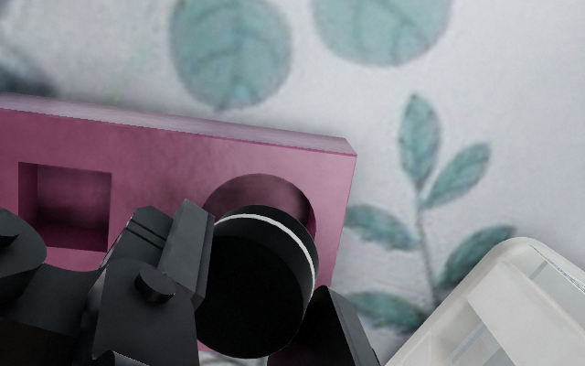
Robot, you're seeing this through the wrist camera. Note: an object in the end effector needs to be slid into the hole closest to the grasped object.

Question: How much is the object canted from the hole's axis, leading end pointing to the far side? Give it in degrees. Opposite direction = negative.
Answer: +1.5
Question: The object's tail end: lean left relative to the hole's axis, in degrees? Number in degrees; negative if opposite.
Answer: +18.8
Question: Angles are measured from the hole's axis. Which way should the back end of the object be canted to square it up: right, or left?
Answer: It should be canted right.
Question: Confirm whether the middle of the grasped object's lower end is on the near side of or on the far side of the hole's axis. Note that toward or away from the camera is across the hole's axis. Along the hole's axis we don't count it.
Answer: far side
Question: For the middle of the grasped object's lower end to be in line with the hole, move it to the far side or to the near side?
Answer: near side
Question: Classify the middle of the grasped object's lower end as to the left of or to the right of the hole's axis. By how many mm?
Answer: 1.0 mm right
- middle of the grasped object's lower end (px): (263, 255)
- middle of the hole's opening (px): (257, 229)
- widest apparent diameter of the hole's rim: 118 px
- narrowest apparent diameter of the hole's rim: 107 px
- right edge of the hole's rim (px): (316, 224)
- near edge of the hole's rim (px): (252, 173)
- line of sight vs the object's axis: 31.2°
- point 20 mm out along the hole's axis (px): (260, 268)
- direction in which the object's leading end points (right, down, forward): [0.23, -0.32, 0.92]
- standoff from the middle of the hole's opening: 7.4 mm
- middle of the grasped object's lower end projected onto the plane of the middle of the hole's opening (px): (262, 242)
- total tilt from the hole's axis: 18.9°
